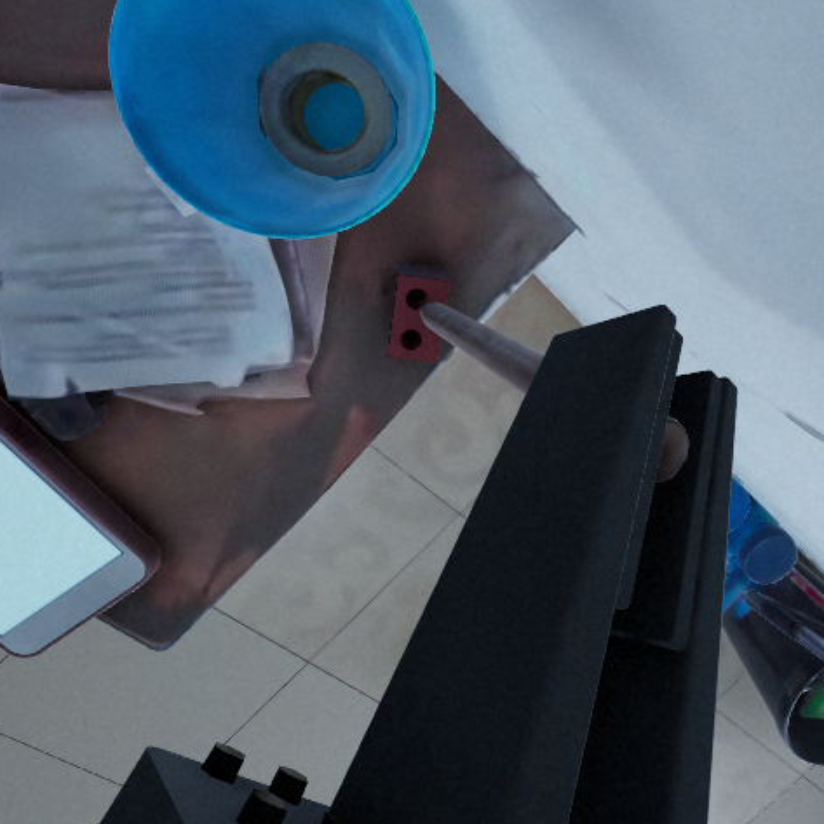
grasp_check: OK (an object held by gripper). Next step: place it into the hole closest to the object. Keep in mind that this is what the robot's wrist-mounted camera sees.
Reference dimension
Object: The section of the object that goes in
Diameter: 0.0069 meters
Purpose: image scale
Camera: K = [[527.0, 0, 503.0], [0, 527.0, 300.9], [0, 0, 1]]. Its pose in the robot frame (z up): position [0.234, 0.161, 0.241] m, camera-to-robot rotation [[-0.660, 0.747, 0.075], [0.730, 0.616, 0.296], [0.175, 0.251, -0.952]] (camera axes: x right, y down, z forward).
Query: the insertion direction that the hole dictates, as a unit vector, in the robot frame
[0.00, 0.00, -1.00]

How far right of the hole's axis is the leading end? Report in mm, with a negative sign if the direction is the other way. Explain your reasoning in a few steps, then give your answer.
Leading end at (421,307), hole at (416,299)
Gap along the axis ≈ 8.9 mm
Pushed straight in, it lands at (420,301)
Its miss has a component of 3.8 px right
Scale that way ≈ 2.5 px/mm
Offset = 3.8 / 2.5 = 1.5 mm
=> 1.5

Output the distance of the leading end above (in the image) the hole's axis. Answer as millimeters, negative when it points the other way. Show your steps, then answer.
Leading end at (421,307), hole at (416,299)
Gap along the axis ≈ 8.9 mm
Pushed straight in, it lands at (420,301)
Its miss has a component of 2.6 px down in the image
Scale that way ≈ 2.39 px/mm
Offset = 2.6 / 2.39 = 1.1 mm
=> -1.1

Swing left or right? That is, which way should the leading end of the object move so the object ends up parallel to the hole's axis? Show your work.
Leading end at (421,307)
50 mm back along its center line: (462,331)
If it were straight, that would be at (425,351)
The difference has a component of 37.8 px right
At about 3.34 px/mm, that's 37.8 / 3.34 = 11.3 mm
Its tail end leans asin(11.3 / 50) = 13° that way, so its leading end points left
=> Right

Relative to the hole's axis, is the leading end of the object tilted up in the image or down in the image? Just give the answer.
Down

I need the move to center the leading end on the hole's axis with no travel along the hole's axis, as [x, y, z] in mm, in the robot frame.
[0.2, -1.9, 0.0]

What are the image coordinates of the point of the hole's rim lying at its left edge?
(405,299)

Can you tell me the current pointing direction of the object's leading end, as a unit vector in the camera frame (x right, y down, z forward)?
[-0.39, -0.14, 0.91]
